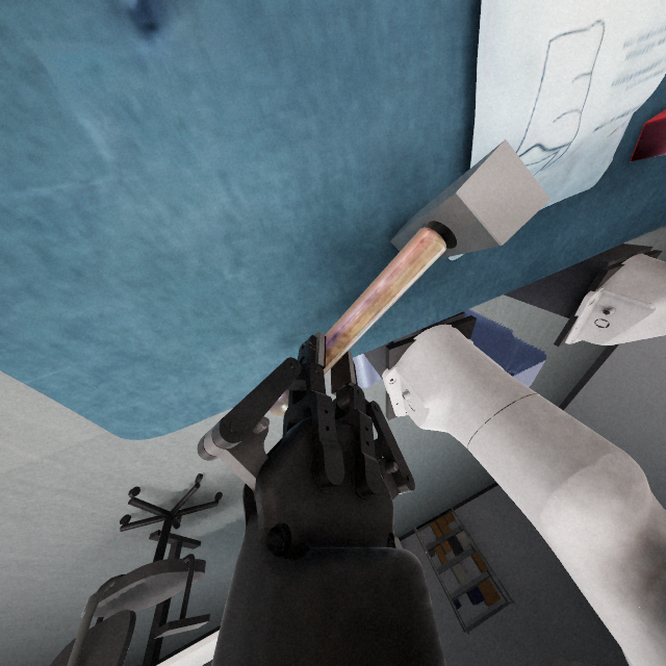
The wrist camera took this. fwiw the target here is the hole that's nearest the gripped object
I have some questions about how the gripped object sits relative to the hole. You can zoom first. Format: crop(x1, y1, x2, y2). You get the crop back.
crop(340, 200, 480, 340)
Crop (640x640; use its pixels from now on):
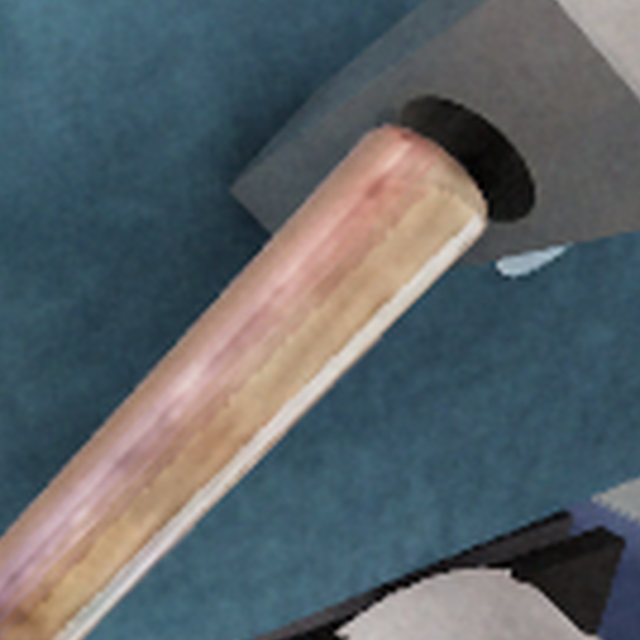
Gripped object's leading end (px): (432, 174)
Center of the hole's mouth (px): (463, 161)
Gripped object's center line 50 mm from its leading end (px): (204, 415)
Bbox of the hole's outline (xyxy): [398, 96, 535, 221]
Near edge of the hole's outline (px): (497, 128)
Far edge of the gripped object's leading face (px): (414, 193)
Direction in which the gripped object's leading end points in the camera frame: [0.65, -0.71, -0.28]
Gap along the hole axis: 4.7 mm
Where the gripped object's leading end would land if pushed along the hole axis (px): (455, 150)
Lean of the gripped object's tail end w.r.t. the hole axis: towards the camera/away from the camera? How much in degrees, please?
Away, 5 degrees
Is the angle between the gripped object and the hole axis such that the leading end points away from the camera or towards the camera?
Towards
